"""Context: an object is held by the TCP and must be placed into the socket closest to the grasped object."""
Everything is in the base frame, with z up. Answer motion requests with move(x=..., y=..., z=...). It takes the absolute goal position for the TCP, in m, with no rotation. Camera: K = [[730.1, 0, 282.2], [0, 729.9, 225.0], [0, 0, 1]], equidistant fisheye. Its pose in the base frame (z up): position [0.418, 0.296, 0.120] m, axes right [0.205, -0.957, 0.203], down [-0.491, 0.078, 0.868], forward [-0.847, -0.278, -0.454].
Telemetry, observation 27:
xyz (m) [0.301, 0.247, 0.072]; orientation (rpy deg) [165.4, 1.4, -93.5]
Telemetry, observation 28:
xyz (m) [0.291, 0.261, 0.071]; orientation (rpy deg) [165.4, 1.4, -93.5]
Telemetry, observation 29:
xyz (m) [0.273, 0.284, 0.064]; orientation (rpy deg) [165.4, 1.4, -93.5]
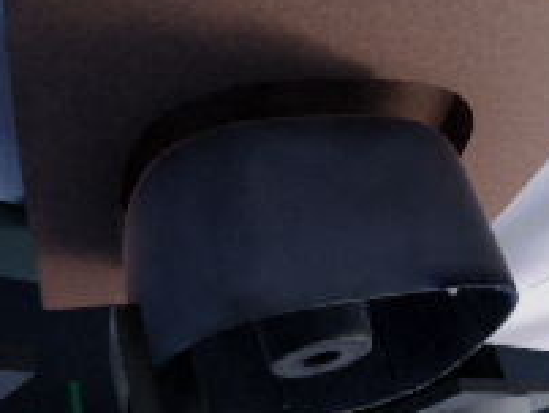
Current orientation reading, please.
[165.4, 1.4, -93.5]
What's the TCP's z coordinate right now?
0.064
